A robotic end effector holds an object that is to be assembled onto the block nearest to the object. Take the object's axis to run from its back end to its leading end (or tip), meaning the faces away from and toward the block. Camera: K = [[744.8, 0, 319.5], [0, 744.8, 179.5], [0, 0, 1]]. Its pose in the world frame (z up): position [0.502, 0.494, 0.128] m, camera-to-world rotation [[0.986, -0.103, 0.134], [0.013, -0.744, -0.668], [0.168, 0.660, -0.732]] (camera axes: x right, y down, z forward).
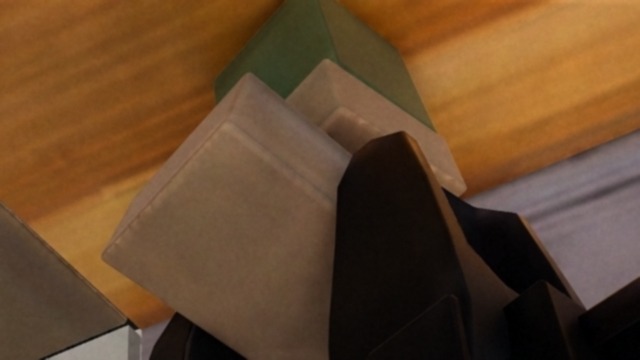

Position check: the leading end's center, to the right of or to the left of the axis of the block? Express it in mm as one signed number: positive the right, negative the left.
-2.2
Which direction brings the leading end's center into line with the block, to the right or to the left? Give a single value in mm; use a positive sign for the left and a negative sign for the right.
-2.2
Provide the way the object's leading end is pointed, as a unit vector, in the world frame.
[0.27, -0.17, -0.95]
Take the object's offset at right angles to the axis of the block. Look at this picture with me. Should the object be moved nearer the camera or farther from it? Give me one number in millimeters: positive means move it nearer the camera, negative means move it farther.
-2.0 mm
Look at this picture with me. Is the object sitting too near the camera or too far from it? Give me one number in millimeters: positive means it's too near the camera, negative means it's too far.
+2.0 mm
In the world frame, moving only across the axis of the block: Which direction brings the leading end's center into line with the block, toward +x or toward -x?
+x
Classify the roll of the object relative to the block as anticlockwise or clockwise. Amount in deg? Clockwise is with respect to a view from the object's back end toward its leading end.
Anticlockwise, 1°
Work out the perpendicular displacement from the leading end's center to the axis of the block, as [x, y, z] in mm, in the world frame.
[2.6, -1.5, 0.0]
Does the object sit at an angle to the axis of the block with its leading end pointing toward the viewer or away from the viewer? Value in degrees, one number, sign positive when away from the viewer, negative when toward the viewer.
13
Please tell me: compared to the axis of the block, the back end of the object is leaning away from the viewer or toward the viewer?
Toward
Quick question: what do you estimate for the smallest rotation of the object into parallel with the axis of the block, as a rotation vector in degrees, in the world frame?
[10, 16, 0]
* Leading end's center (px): [346, 257]
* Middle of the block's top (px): [347, 208]
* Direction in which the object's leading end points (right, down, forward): [0.10, -0.53, 0.84]
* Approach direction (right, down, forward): [-0.17, -0.66, 0.73]
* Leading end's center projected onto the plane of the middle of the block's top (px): [331, 203]
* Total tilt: 18°
